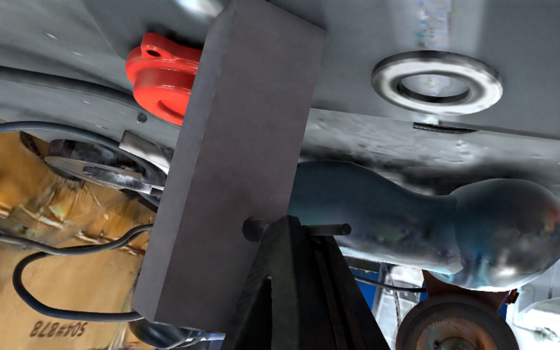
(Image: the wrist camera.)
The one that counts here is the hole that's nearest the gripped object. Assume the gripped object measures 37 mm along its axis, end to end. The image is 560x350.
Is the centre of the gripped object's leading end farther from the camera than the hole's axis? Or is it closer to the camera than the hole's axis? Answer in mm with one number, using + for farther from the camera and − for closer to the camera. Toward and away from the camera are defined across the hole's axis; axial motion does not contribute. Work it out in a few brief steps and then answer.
Leading end at (269, 231), hole at (254, 229)
Gap along the axis ≈ 1.1 mm
Pushed straight in, it lands at (267, 231)
Its miss has a component of 12.9 px farther from the camera
Scale that way ≈ 3.29 px/mm
Offset = 12.9 / 3.29 = 3.9 mm
Final answer: +3.9
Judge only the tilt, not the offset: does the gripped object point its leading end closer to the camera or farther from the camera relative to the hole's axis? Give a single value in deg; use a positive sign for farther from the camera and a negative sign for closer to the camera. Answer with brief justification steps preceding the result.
If it were straight, the gripped object would be seen about 26° from end-on
It's seen about 26° from end-on
Its tail end leans 26 - 26 = 0°
Final answer: 0
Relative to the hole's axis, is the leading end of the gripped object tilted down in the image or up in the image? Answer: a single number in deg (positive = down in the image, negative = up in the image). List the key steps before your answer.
Leading end at (269, 231)
30 mm back along its center line: (329, 229)
If it were straight, that would be at (328, 232)
The difference has a component of 2.9 px up in the image
At about 4.56 px/mm, that's 2.9 / 4.56 = 0.6 mm
Its tail end leans asin(0.6 / 30) = 1° that way, so its leading end points down in the image
Final answer: +1
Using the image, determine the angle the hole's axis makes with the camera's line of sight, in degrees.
24°
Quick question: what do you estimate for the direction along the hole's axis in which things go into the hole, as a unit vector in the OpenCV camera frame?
[-0.46, 0.09, 0.89]
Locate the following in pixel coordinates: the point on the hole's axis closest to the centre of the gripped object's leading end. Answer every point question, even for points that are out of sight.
(256, 229)
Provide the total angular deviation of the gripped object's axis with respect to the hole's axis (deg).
1°
